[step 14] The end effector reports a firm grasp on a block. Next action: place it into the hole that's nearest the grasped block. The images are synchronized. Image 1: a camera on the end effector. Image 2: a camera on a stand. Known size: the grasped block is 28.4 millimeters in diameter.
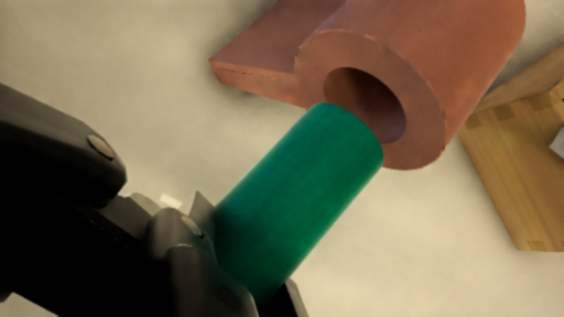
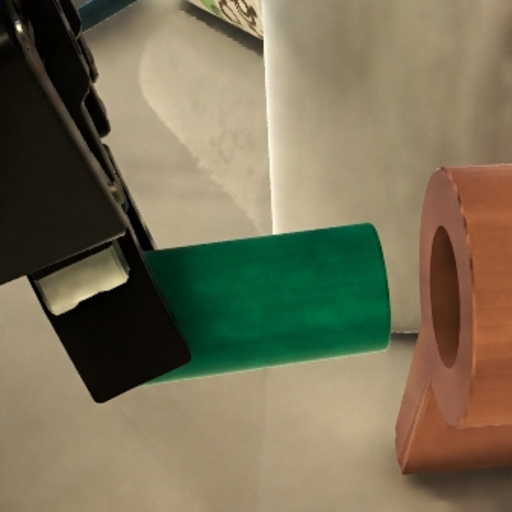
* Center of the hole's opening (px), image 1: (362, 107)
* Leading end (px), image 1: (346, 136)
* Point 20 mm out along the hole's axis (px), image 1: (327, 147)
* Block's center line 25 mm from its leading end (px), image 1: (294, 194)
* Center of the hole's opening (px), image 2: (444, 297)
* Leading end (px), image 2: (379, 286)
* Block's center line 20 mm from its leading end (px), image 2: (289, 298)
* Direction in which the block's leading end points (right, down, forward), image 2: [0.97, -0.11, 0.23]
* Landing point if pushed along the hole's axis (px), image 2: (446, 282)
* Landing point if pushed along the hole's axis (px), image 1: (372, 106)
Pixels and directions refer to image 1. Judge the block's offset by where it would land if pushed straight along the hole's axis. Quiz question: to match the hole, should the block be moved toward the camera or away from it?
Away from it
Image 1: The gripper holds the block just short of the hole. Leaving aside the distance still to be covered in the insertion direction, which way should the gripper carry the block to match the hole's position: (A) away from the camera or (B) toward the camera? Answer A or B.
A
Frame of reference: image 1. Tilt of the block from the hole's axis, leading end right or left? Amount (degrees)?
1° right
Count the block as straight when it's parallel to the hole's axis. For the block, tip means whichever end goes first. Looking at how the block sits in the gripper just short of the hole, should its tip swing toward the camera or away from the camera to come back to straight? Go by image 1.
Its tip should swing 4° away from the camera.
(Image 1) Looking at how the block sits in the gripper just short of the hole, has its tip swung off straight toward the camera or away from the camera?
Its tip has swung 4° toward the camera.
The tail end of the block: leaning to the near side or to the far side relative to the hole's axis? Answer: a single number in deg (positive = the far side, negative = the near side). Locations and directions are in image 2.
+2
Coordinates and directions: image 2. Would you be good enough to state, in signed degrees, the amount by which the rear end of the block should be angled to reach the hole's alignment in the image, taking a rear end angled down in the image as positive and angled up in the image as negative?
-4°
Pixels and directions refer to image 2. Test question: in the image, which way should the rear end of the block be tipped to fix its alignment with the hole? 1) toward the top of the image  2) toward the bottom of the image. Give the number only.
1
